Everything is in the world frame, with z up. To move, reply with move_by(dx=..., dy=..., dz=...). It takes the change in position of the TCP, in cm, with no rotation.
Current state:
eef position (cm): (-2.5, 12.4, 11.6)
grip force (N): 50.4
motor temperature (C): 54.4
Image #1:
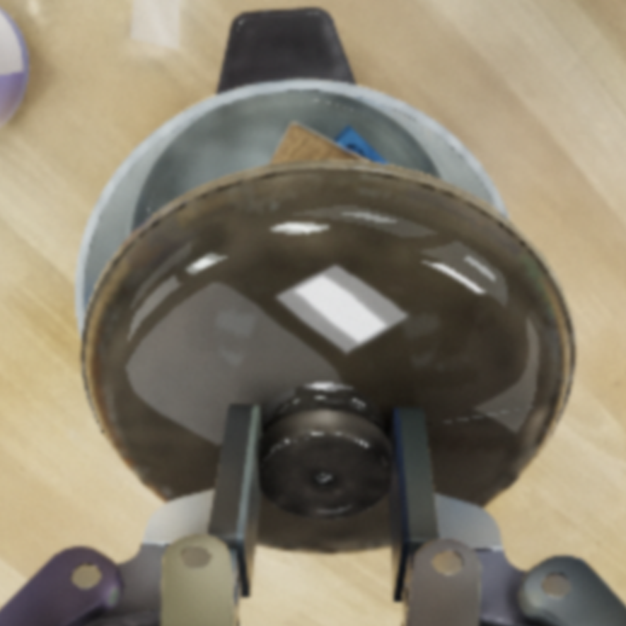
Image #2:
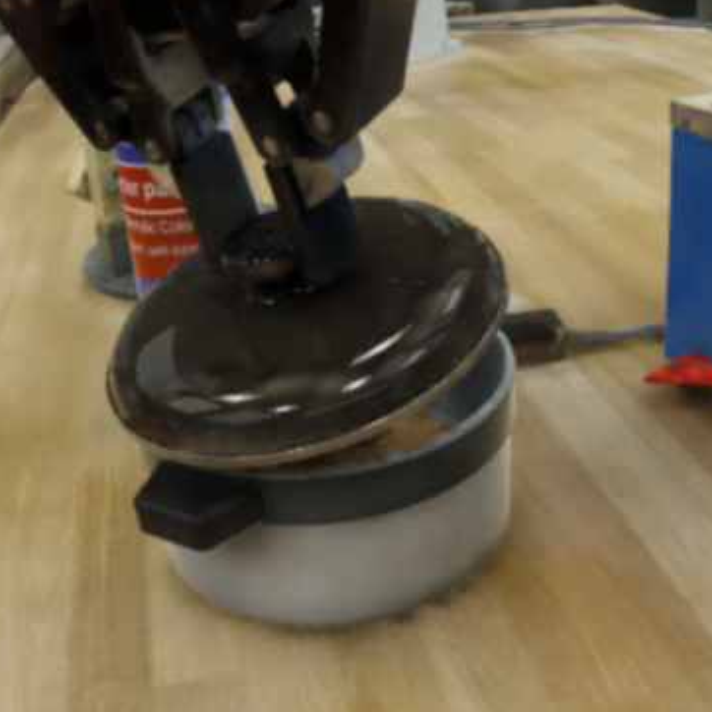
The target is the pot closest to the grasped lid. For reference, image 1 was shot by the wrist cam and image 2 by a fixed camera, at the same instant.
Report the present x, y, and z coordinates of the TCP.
(-2.5, 12.4, 11.6)

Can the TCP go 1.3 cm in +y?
move_by(dx=0.0, dy=1.3, dz=0.0)
